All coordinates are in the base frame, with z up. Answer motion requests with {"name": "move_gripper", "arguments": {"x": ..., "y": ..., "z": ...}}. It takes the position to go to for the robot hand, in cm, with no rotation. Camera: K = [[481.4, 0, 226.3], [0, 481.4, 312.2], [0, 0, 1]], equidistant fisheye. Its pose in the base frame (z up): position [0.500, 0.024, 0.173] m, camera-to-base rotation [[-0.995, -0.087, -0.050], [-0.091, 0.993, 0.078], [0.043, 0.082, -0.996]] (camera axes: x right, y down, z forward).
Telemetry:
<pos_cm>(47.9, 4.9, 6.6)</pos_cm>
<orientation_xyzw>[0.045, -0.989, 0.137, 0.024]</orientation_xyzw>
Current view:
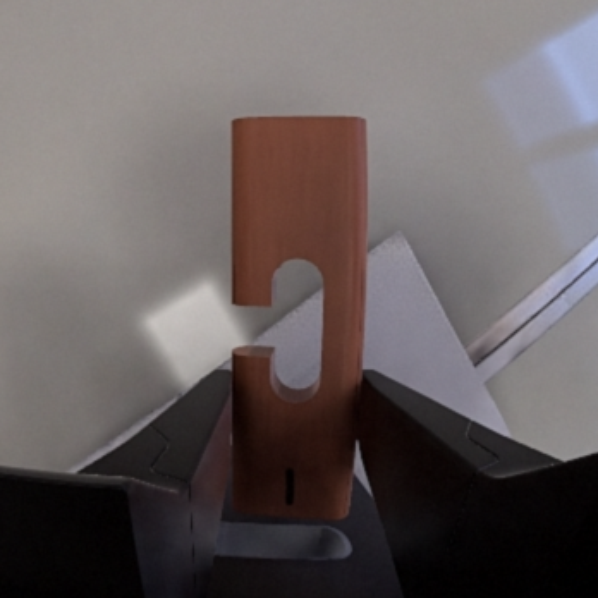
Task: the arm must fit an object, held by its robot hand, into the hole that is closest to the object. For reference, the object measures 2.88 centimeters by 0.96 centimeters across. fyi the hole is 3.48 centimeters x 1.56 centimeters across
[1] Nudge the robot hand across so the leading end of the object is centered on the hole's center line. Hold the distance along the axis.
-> {"name": "move_gripper", "arguments": {"x": 48.2, "y": 4.9, "z": 6.8}}
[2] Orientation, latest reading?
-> [0.045, -0.989, 0.137, 0.024]
